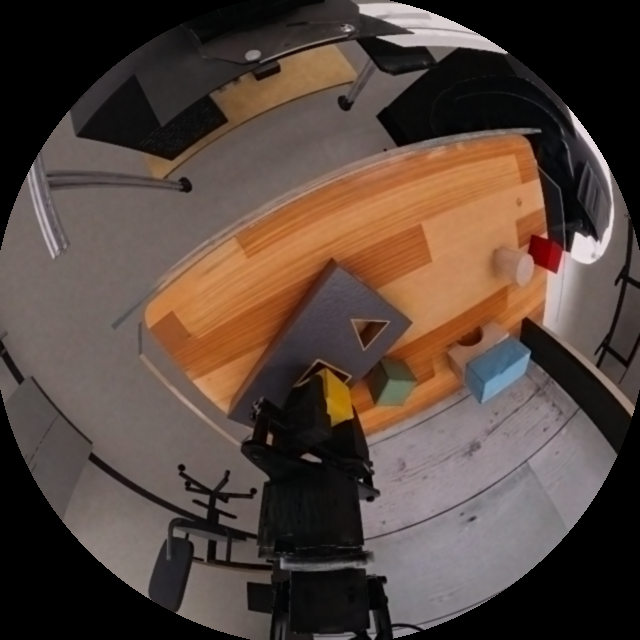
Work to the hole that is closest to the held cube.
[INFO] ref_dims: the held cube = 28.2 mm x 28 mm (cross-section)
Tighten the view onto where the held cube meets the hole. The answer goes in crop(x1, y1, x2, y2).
crop(270, 340, 370, 440)
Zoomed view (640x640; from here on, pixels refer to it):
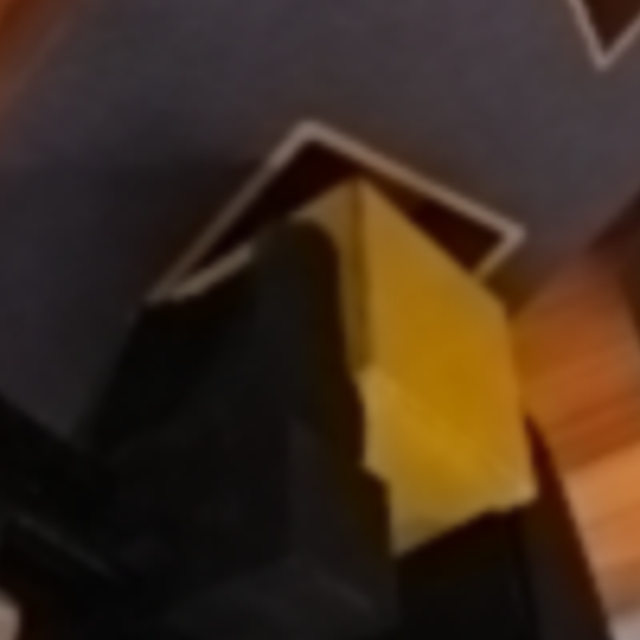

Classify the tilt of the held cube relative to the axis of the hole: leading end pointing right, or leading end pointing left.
right

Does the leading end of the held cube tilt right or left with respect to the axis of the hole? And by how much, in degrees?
5° right

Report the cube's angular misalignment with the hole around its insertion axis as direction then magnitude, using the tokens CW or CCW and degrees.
CW 14

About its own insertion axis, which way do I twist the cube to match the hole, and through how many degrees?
Counterclockwise, through 14 degrees.
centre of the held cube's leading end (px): (338, 298)
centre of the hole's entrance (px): (335, 270)
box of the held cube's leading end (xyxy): [167, 167, 506, 409]
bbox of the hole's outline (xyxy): [162, 134, 508, 384]
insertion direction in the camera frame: [-0.11, -0.45, 0.88]
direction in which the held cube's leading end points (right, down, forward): [-0.03, -0.46, 0.89]
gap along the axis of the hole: 2 mm
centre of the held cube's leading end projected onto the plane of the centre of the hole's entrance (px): (336, 289)
